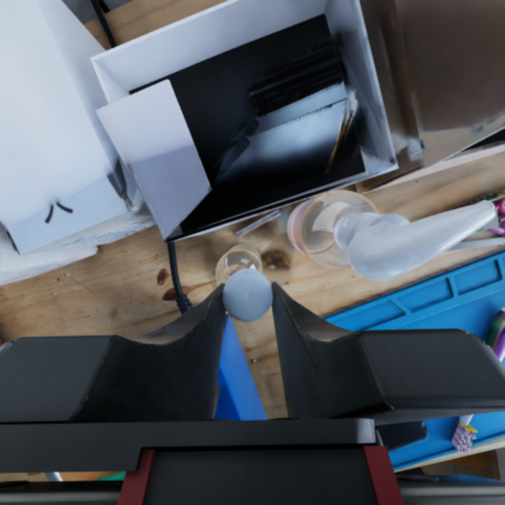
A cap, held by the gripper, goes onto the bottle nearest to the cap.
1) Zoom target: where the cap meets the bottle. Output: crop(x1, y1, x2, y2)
crop(200, 250, 300, 350)
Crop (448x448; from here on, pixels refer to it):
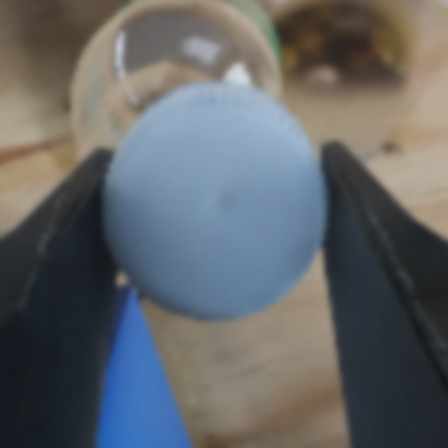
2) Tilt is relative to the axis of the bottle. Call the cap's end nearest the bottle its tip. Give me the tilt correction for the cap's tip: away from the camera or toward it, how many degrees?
Toward the camera, 7°
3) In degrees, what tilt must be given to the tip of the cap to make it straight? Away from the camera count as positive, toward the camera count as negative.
-7°
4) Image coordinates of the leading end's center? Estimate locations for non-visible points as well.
(217, 179)
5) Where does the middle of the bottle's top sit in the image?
(153, 161)
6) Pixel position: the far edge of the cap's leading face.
(193, 275)
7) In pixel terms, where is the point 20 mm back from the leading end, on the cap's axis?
(214, 207)
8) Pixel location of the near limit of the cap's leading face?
(240, 83)
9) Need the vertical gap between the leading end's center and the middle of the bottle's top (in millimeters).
6 mm
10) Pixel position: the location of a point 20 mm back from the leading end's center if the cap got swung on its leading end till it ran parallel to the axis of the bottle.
(211, 224)
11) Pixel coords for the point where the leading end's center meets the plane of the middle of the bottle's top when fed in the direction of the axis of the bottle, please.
(218, 167)
